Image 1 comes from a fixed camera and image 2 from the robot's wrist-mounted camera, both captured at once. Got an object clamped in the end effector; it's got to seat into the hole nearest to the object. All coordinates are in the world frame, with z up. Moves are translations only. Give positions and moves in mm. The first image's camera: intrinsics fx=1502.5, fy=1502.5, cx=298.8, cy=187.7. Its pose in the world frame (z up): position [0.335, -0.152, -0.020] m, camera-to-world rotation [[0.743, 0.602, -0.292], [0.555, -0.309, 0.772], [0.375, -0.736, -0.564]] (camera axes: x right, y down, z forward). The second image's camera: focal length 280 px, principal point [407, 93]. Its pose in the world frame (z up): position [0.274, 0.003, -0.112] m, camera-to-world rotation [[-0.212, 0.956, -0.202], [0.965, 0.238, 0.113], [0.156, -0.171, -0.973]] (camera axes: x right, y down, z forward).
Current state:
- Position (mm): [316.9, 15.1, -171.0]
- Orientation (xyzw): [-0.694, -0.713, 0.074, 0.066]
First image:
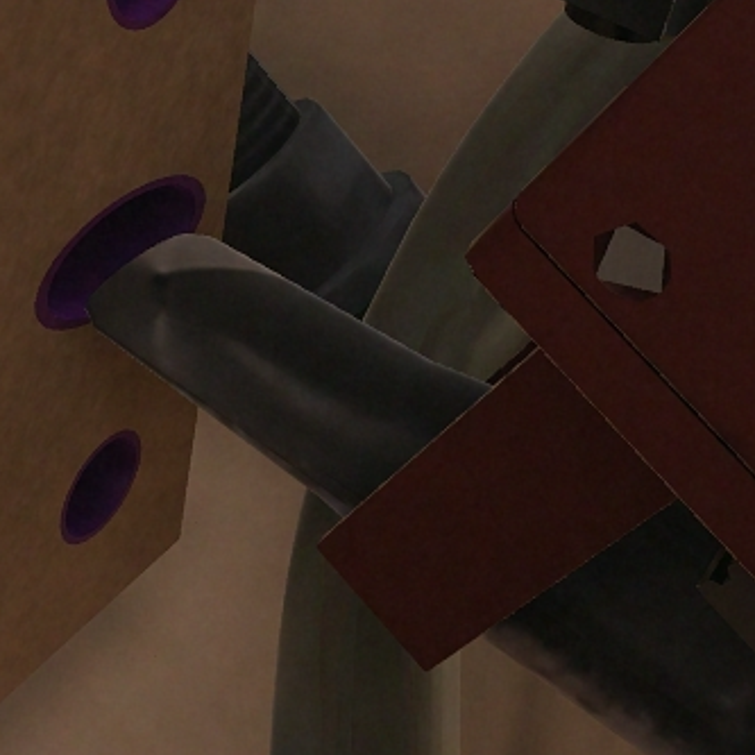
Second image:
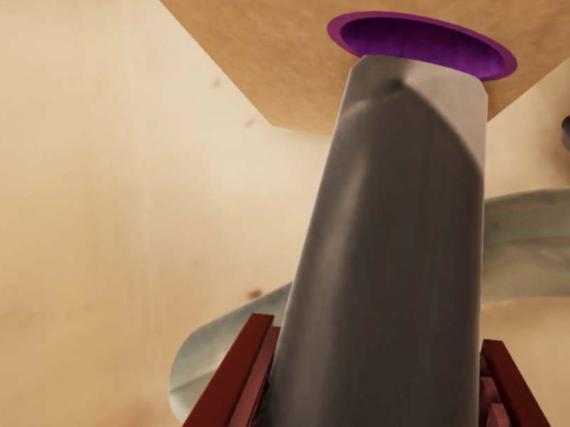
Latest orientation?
[-0.694, -0.713, 0.074, 0.066]
